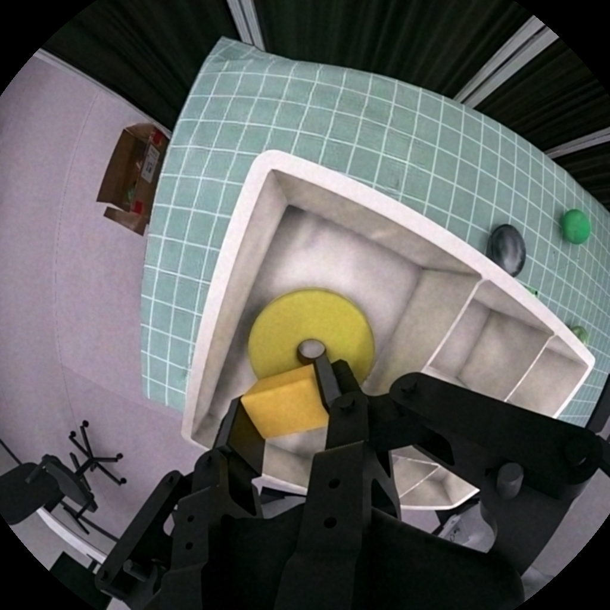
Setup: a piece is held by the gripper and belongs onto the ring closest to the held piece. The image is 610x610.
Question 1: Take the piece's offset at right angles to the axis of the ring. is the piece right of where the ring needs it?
no

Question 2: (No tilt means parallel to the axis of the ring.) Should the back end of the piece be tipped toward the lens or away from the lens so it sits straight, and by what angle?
Away from the lens, 3°

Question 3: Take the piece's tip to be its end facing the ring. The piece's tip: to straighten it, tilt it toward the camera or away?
Toward, by 3°.

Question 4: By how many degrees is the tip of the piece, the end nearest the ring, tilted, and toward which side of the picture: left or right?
9° to the right

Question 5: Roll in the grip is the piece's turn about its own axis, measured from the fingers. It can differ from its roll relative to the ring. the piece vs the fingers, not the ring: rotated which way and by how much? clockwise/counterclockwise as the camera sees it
clockwise, 6°

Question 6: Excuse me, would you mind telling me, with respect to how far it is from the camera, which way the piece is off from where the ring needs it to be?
Too far from the camera
